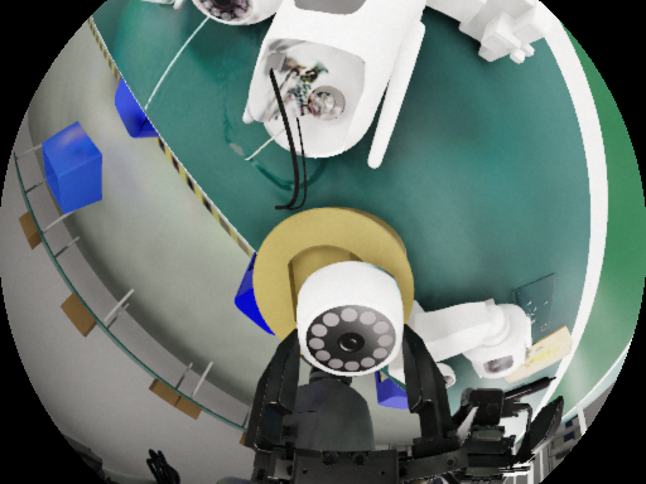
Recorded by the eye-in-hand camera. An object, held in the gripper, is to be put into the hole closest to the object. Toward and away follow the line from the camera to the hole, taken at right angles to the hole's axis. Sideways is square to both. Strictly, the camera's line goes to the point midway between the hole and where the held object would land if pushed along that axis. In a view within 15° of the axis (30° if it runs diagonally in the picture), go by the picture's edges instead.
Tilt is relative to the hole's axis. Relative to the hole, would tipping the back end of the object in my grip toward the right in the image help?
No
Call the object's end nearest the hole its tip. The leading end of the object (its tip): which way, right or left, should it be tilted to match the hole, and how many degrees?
Right, 11°
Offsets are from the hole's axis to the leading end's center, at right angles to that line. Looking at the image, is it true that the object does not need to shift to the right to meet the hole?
Yes
